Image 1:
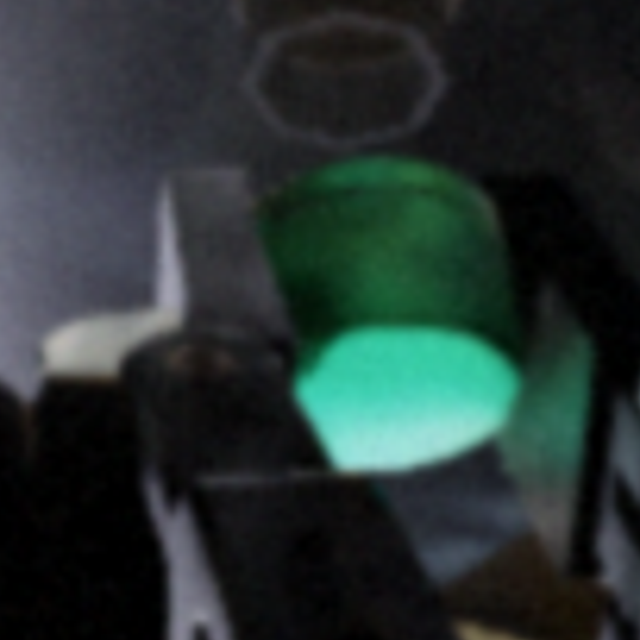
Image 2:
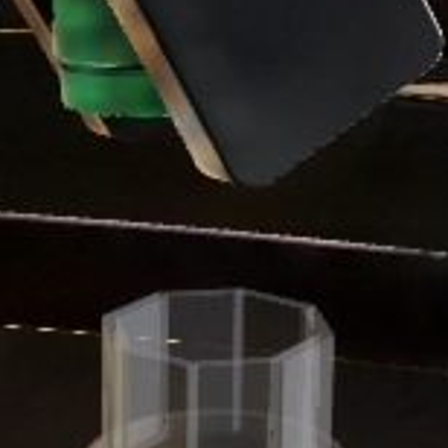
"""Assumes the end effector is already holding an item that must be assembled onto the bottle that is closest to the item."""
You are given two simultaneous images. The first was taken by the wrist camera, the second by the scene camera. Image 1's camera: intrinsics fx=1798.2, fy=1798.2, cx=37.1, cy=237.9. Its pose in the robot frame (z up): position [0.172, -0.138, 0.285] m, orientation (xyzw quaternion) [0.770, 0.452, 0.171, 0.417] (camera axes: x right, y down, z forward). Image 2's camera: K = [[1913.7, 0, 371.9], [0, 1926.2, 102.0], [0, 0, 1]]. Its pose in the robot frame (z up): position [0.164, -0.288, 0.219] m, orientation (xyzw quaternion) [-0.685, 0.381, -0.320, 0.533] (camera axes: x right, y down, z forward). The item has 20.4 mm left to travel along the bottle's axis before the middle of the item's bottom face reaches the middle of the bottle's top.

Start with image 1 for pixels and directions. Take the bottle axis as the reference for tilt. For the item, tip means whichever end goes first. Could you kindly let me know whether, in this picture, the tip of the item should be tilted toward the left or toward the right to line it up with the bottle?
The tip should be tilted toward the right.

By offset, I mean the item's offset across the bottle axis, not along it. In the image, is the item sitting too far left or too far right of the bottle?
Right

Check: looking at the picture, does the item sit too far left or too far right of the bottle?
Too far right
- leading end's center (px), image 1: [362, 244]
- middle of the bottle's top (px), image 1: [342, 83]
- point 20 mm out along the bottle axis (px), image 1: [339, 241]
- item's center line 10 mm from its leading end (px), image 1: [374, 331]
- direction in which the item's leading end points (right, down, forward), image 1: [0.00, -0.78, 0.62]
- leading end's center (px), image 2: [208, 94]
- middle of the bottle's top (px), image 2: [218, 326]
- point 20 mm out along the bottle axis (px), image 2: [221, 104]
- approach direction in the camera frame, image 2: [-0.03, 0.97, 0.23]
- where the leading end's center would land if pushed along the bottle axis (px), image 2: [205, 319]
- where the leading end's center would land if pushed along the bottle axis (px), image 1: [363, 82]

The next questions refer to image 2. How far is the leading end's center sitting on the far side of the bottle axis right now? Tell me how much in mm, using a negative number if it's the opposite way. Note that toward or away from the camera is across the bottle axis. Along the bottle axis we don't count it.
1.8

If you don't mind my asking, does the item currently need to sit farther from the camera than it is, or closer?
closer
